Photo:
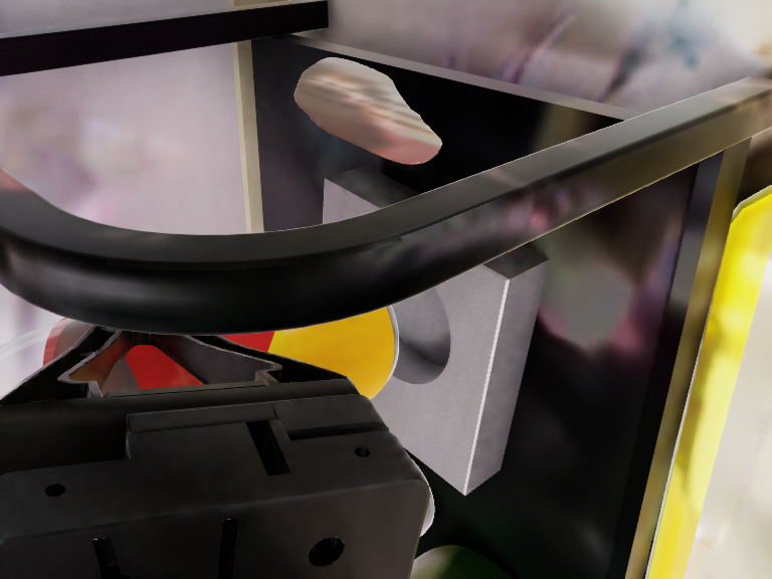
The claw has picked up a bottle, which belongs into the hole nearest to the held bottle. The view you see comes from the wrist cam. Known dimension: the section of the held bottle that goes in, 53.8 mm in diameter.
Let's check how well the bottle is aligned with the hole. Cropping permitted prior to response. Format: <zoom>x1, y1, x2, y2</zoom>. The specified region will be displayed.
<zoom>110, 40, 540, 470</zoom>
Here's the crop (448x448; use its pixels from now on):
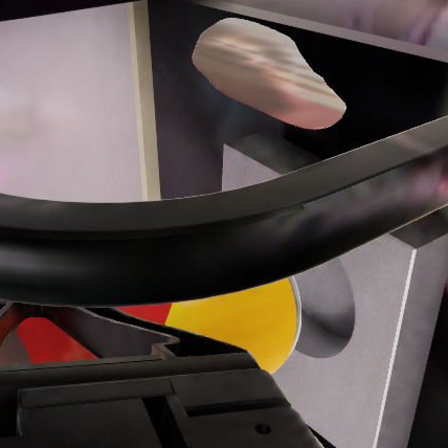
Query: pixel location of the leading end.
[246, 298]
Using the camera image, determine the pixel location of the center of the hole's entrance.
[299, 289]
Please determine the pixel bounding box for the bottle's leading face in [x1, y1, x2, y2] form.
[194, 225, 304, 370]
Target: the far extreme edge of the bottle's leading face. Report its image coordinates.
[201, 319]
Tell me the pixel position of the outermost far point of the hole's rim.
[260, 307]
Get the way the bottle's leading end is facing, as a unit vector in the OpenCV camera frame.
[0.64, -0.20, 0.74]
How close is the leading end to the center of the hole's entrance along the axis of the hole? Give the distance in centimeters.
2.94 cm
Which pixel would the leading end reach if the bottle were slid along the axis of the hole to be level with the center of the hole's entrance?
[307, 269]
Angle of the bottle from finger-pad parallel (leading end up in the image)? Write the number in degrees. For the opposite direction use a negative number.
-1
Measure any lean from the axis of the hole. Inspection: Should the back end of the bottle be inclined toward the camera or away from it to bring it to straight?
The back end should be inclined 10° away from the camera.
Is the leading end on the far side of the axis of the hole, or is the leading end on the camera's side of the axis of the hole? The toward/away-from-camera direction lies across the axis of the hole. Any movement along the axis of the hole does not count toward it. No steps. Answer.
Camera's side
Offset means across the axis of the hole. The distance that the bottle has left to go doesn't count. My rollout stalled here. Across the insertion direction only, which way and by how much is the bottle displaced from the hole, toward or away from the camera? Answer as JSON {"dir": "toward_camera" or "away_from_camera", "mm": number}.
{"dir": "toward_camera", "mm": 9.3}
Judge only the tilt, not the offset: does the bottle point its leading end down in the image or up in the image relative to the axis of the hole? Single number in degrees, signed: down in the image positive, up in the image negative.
4
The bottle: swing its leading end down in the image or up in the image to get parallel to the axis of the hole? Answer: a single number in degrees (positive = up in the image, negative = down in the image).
4
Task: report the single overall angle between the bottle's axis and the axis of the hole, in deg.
11°
